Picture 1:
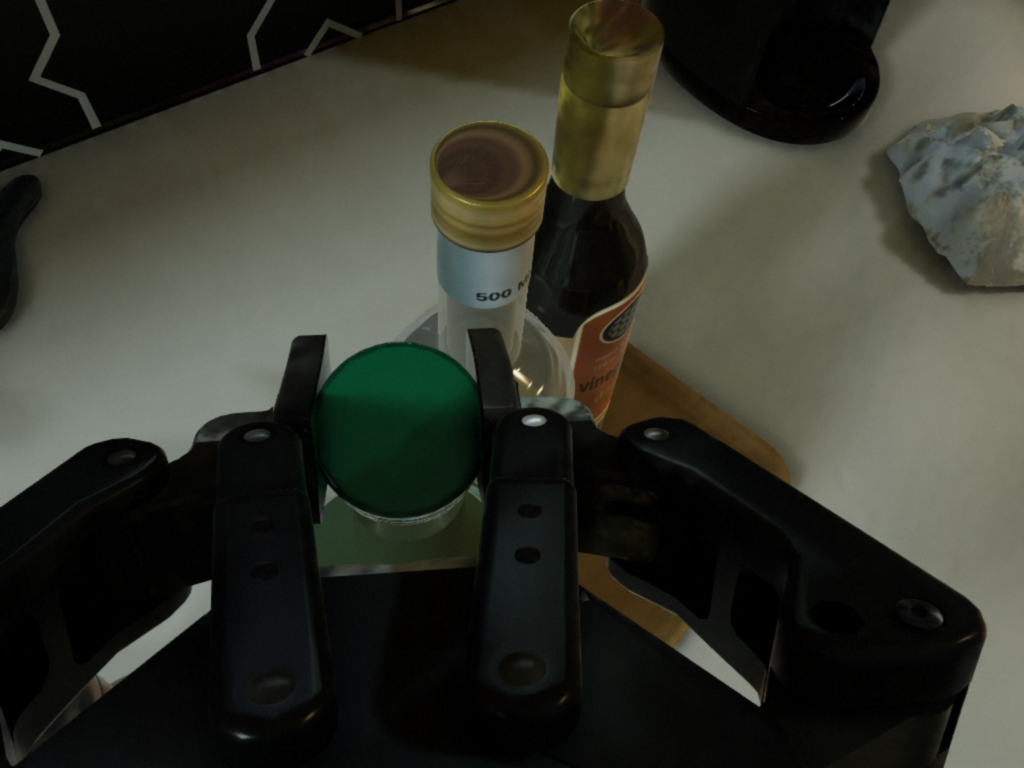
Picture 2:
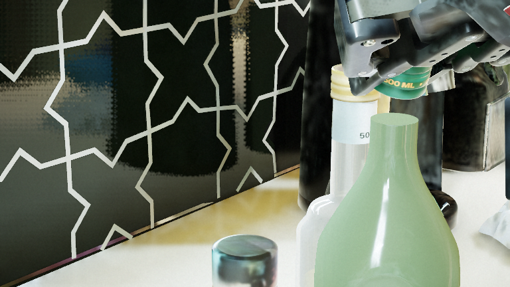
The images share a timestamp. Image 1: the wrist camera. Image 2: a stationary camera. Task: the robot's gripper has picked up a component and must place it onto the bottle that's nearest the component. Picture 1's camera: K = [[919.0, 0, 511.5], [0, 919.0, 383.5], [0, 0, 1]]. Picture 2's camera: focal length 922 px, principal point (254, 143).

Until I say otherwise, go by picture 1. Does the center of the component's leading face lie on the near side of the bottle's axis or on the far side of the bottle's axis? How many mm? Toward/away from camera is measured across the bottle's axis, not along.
0.1 mm to the near side
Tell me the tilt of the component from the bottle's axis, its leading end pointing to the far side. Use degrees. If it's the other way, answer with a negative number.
20
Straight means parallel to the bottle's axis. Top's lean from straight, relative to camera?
20° toward the camera.
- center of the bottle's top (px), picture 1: (407, 485)
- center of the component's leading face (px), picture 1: (403, 446)
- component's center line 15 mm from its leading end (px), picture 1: (401, 434)
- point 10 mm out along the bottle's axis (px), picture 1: (405, 465)
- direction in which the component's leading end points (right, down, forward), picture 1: [-0.10, 0.20, 0.97]
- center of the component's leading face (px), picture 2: (396, 84)
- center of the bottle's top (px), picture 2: (394, 118)
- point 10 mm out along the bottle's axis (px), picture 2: (395, 100)
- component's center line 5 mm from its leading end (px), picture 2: (398, 76)
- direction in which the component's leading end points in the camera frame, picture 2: [-0.14, 0.81, 0.57]
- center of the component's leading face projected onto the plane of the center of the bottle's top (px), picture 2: (394, 118)
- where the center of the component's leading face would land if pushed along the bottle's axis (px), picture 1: (406, 486)
